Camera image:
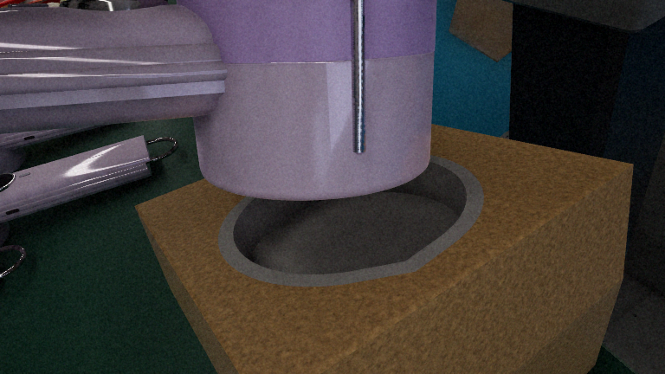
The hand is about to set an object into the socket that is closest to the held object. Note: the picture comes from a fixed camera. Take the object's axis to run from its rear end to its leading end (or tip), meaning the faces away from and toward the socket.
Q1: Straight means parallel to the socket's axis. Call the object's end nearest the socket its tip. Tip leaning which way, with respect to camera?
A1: Toward the camera.
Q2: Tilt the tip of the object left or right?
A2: Right
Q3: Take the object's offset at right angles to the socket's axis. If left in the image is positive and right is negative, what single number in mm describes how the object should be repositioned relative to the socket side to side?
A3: -6.2 mm
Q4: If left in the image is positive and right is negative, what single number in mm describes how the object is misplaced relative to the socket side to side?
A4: +6.2 mm
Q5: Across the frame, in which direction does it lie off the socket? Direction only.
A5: left
